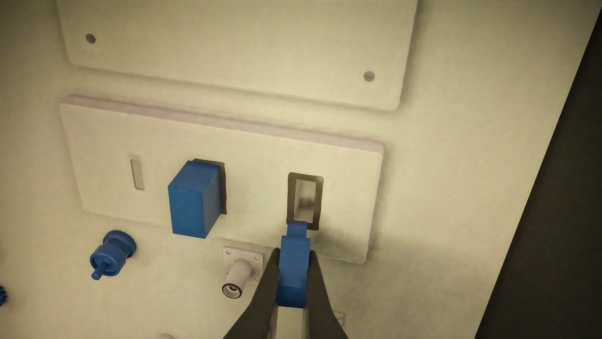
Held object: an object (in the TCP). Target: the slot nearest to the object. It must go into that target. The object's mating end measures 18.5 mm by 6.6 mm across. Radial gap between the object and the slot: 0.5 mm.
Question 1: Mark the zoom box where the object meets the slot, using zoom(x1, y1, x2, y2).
zoom(240, 160, 410, 330)
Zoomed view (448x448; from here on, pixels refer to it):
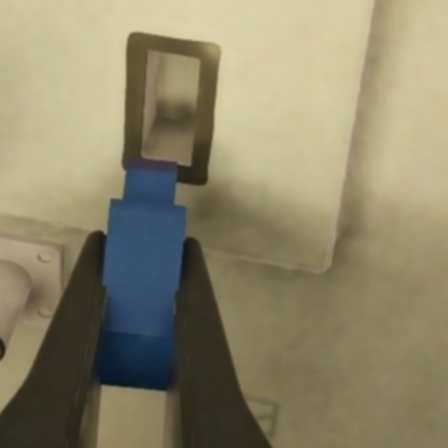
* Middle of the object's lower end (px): (147, 210)
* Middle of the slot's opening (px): (169, 111)
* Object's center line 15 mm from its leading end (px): (139, 293)
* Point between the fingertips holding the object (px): (145, 271)
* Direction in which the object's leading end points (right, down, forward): [0.06, -0.58, 0.81]
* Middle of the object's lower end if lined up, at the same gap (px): (154, 155)
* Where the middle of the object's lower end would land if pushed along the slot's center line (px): (161, 166)
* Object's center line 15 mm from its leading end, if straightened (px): (121, 289)
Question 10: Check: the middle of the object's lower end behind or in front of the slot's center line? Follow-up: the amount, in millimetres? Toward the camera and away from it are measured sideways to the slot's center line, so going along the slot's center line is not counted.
9.7 mm behind
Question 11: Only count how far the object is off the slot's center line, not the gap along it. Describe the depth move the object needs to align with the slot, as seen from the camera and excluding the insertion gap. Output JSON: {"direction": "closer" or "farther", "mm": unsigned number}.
{"direction": "closer", "mm": 9.7}
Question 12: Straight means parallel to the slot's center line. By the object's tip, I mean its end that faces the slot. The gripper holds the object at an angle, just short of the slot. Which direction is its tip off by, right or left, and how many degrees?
Left, 8.9 degrees
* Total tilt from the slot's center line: 8.9 deg
